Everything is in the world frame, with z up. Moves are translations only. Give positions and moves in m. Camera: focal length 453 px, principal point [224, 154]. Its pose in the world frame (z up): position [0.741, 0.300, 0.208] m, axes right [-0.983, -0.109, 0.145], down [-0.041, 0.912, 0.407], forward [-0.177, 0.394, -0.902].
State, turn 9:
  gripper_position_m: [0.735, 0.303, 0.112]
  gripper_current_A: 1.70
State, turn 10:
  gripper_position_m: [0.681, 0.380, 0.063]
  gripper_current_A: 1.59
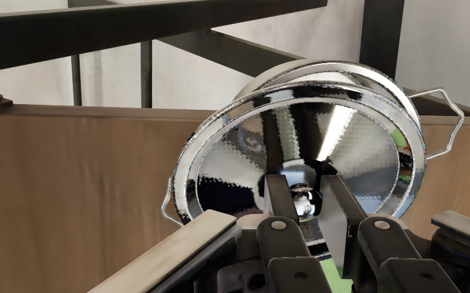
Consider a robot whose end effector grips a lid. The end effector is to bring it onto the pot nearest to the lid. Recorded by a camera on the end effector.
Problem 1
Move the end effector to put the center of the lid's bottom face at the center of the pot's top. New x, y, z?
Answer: [0.662, 0.384, 0.040]
